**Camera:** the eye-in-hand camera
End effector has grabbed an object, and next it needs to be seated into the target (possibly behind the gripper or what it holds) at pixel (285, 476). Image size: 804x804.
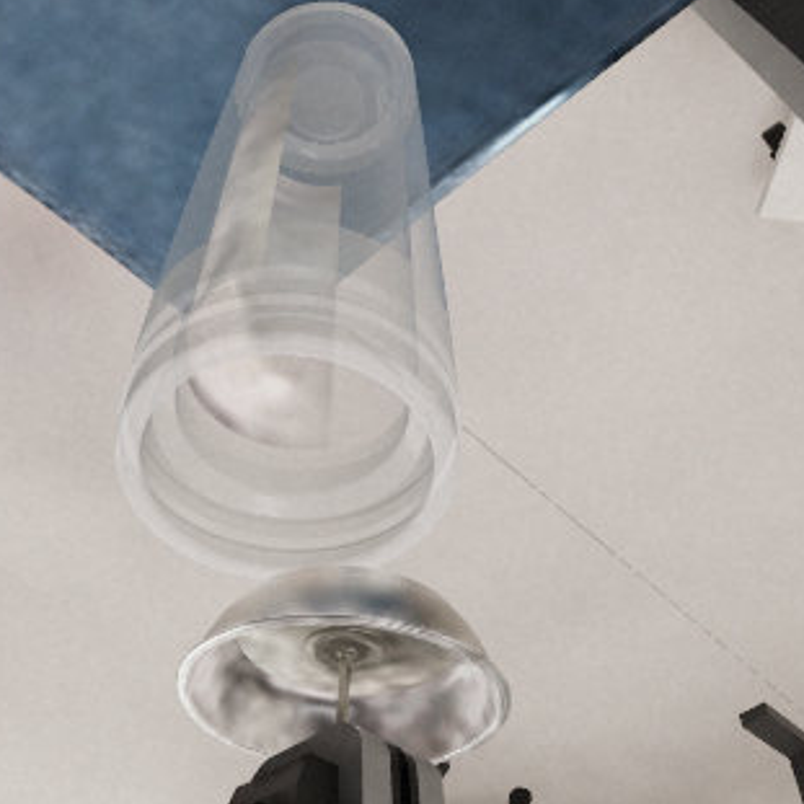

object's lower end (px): (348, 621)
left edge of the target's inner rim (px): (137, 470)
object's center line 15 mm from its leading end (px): (342, 709)
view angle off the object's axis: 57°
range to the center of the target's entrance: 17.0 cm
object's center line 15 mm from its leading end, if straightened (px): (349, 705)
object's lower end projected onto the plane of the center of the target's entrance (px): (347, 462)
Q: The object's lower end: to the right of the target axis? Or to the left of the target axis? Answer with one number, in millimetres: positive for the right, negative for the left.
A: 11
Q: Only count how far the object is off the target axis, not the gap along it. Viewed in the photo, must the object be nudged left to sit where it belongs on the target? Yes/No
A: Yes
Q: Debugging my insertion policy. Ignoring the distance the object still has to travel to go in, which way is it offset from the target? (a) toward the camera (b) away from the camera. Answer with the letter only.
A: a
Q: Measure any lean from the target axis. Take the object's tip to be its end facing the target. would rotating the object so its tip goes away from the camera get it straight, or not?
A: yes
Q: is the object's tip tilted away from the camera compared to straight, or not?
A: no
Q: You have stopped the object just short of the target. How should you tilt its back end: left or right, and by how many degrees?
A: Right, 4°
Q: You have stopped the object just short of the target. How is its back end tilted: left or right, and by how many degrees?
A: Left, 4°
